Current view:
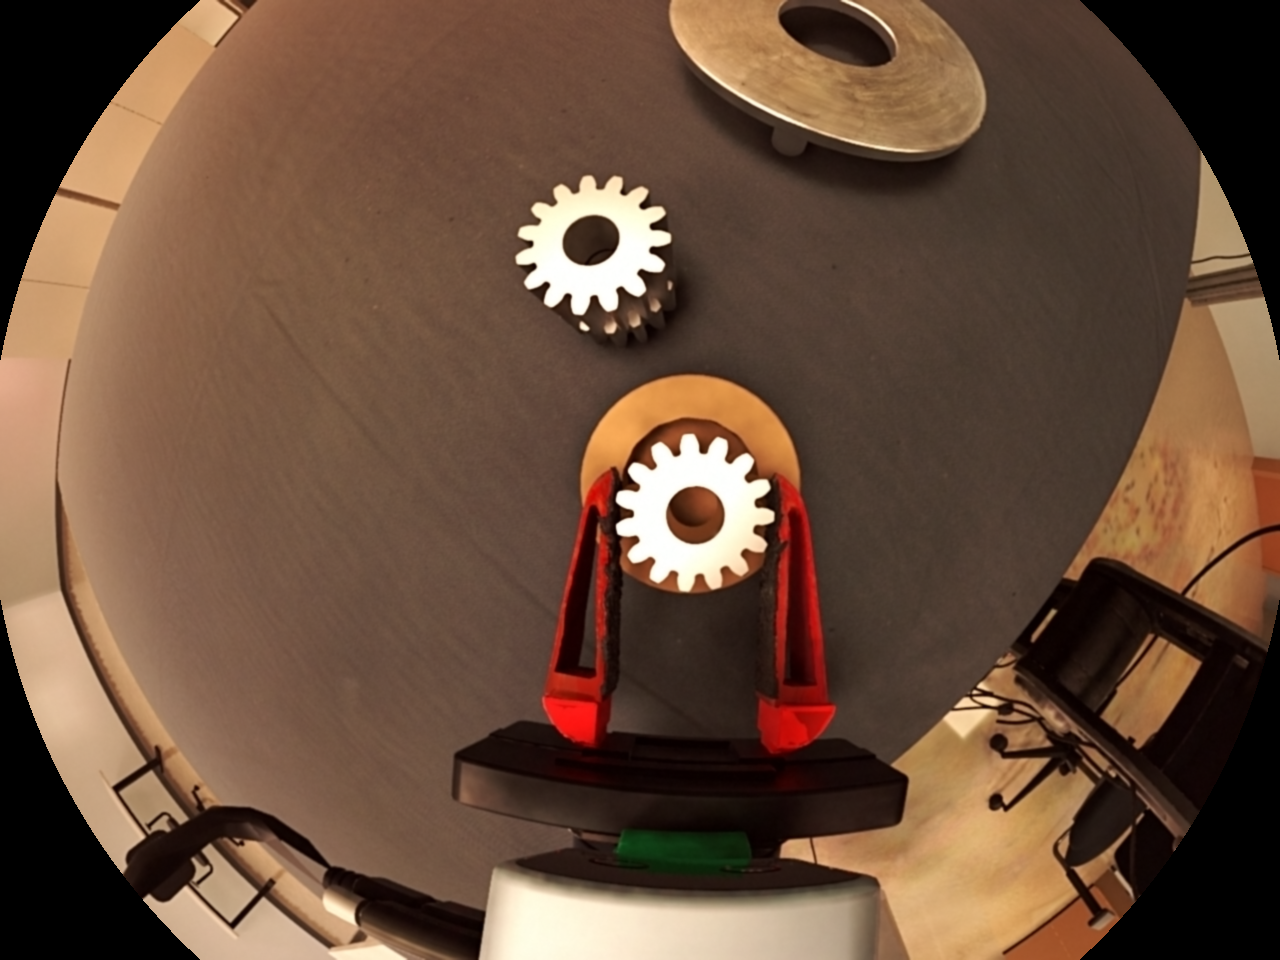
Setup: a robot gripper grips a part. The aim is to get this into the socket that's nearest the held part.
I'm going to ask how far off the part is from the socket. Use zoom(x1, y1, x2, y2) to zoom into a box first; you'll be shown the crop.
zoom(480, 310, 800, 630)
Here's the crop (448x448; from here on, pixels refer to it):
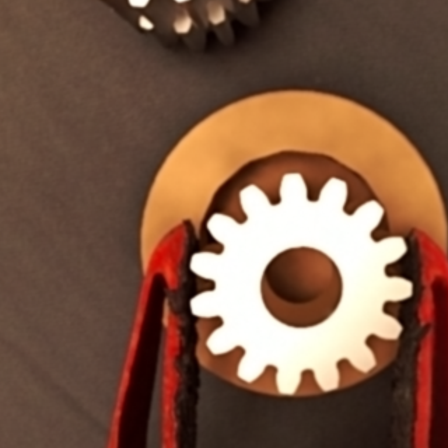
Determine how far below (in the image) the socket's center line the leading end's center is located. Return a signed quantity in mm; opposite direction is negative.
+5
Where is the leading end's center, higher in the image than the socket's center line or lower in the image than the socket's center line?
lower
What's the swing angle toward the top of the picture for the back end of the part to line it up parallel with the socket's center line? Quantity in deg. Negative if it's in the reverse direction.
-2
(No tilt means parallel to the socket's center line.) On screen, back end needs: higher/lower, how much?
Lower, 2°
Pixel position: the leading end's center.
(298, 270)
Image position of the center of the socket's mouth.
(295, 248)
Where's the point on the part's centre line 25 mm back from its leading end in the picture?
(301, 287)
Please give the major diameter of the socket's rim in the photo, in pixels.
193 px
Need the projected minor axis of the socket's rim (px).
191 px
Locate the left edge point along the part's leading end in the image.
(204, 268)
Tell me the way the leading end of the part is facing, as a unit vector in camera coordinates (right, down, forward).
[0.10, -0.08, 0.99]
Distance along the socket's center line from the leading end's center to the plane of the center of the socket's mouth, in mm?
Can't tell exactly when looking along the axis: roughly 0 to 15 mm. A look from the side would help.
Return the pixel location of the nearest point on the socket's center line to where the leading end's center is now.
(295, 250)
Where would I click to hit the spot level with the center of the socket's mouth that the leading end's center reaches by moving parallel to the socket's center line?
(298, 268)
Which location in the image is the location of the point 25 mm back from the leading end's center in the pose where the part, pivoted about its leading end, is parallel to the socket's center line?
(300, 292)
